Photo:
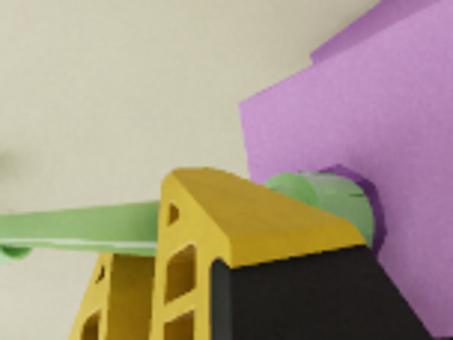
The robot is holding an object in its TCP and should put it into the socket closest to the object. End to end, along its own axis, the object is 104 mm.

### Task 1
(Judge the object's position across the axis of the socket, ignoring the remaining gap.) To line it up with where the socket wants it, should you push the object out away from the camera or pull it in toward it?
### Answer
Push out
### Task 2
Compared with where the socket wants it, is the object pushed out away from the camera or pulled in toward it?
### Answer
Pulled in
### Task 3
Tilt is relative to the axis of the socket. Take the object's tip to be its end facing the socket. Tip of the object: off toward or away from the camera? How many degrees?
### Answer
Toward, 6°
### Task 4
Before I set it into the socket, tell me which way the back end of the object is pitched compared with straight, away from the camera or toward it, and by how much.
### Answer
Away from the camera by 6°
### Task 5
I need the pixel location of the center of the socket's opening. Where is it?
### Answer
[333, 224]
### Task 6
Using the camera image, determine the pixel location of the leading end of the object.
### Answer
[333, 226]
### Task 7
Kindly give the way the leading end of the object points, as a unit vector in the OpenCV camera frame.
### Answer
[0.77, 0.01, 0.64]
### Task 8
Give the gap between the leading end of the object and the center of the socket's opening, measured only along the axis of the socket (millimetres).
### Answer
4
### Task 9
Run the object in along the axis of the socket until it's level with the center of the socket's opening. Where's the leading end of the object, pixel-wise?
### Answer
[341, 225]
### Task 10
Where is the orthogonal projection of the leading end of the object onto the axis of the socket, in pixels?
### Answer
[325, 224]
